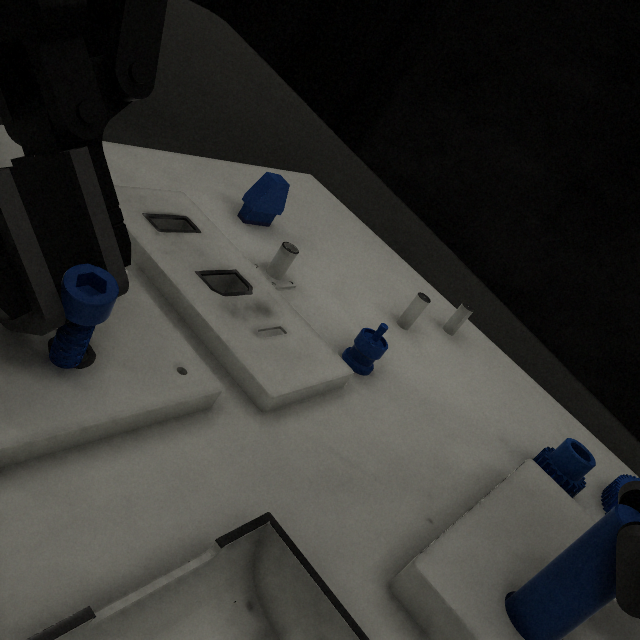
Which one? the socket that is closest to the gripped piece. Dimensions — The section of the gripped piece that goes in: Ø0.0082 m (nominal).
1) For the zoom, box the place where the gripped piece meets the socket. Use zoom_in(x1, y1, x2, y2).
zoom_in(0, 270, 160, 430)
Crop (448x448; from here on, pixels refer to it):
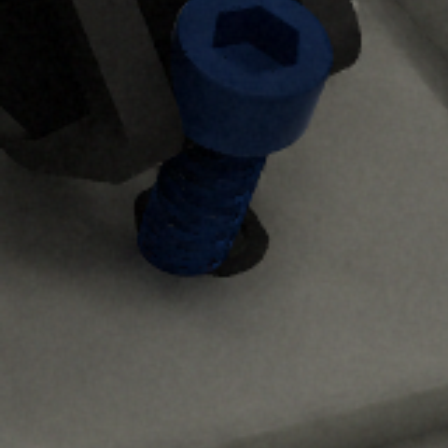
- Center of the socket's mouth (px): (201, 226)
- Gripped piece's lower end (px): (183, 242)
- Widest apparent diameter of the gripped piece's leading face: 93 px
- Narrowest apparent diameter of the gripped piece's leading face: 69 px
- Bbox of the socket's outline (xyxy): [154, 194, 247, 259]
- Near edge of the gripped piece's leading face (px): (168, 274)
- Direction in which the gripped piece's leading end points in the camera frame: [-0.47, 0.63, 0.62]
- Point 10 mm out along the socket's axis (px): (239, 149)
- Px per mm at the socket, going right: 11.1
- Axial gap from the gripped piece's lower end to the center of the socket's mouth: 1 mm
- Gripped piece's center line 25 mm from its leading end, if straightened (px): (281, 36)
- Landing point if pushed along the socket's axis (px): (179, 251)
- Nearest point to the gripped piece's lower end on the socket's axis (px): (206, 217)
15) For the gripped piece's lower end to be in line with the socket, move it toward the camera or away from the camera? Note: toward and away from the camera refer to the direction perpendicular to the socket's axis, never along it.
Away
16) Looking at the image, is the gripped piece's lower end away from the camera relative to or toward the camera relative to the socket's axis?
Toward
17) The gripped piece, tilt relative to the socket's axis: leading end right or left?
Right
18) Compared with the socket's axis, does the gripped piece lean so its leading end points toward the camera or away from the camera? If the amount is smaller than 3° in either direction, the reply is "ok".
Away
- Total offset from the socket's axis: 5 mm
